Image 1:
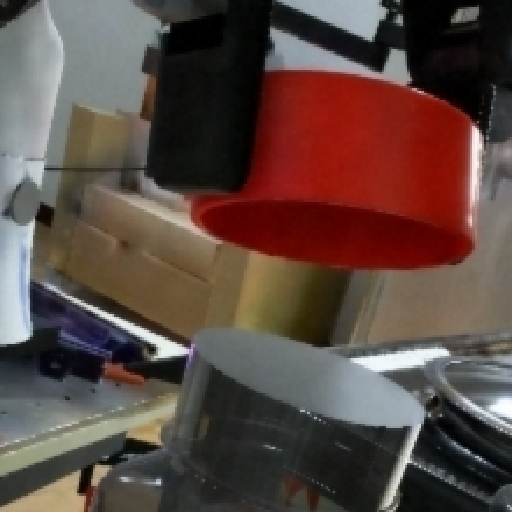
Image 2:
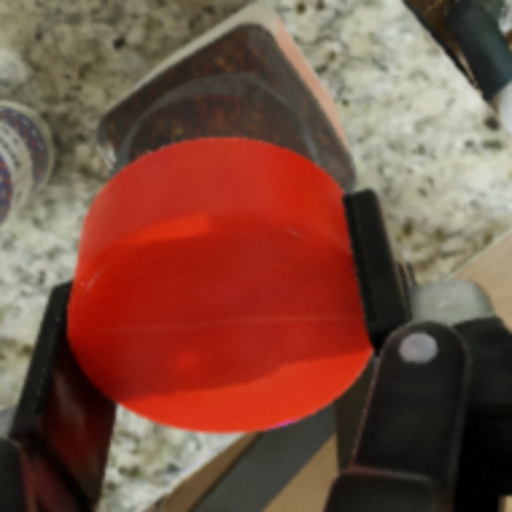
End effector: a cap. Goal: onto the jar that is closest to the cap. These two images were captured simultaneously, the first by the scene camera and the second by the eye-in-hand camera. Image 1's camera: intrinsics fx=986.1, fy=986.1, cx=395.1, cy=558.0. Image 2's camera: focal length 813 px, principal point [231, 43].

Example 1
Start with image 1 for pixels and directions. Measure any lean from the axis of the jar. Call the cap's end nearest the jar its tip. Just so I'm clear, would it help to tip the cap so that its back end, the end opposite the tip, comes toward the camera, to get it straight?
Yes
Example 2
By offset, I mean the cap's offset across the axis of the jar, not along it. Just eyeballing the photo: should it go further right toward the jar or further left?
It should go further right.
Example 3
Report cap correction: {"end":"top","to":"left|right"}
{"end":"top","to":"right"}
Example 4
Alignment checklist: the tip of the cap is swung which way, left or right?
right
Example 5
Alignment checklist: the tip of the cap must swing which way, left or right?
left
